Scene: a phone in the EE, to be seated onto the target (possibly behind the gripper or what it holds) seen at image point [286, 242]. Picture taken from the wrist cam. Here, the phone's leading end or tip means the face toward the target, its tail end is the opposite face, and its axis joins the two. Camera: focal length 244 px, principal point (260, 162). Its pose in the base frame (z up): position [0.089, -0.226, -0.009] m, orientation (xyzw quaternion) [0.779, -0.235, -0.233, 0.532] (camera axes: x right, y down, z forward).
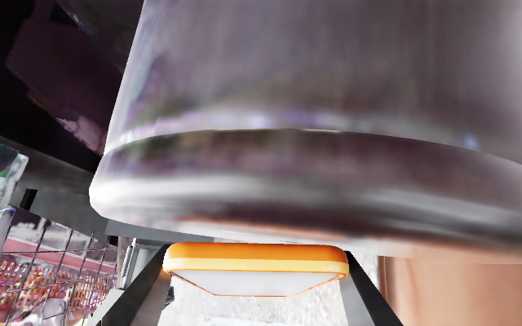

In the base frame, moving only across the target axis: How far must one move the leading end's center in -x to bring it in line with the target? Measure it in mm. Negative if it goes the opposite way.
-1

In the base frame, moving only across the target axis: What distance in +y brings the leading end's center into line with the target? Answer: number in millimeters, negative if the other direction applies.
-35

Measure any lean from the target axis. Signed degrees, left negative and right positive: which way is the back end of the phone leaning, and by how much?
+6°

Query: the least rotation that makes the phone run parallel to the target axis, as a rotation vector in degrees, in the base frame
[7, -12, 0]

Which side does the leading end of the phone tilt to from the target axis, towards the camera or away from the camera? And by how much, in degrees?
Away, 12°

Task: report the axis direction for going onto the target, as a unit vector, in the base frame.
[0.00, 0.00, -1.00]

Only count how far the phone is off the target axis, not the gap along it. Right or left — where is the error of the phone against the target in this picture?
Left

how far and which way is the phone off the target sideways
22 mm left
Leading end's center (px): (254, 270)
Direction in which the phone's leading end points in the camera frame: [0.01, -0.85, 0.53]
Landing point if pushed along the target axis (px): (258, 238)
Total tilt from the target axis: 14°
